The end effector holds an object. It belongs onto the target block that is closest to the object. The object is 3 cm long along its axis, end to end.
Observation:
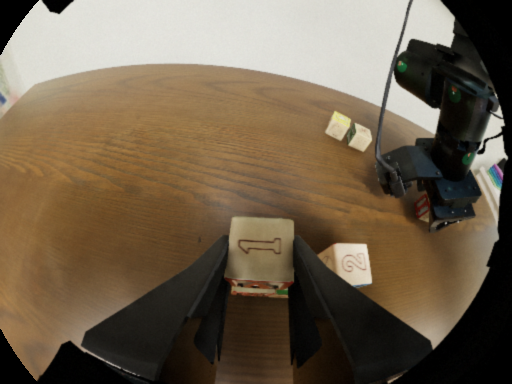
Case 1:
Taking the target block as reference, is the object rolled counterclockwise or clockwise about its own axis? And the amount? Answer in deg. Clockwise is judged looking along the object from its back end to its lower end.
1.7 deg clockwise
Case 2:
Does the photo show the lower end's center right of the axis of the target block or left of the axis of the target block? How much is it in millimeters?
2.3 mm left
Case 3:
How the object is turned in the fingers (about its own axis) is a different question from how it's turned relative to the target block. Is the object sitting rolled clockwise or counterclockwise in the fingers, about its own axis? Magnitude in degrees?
1.8 deg clockwise
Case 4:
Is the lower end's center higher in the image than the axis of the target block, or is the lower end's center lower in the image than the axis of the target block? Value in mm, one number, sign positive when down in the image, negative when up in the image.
0.0
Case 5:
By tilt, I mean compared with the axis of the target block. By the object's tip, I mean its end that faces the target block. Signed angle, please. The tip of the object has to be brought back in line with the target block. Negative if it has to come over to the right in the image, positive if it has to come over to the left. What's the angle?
9.6°
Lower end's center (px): [260, 263]
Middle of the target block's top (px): [255, 272]
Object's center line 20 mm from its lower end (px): [260, 253]
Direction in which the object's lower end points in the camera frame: [0.00, 0.55, 0.83]
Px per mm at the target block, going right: 1.4
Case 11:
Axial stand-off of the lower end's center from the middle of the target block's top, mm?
Hard to tell from nearly end-on: about 21 to 37 mm. A look from the side would settle it.
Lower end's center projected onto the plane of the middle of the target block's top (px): [252, 272]
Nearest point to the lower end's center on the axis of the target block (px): [264, 263]
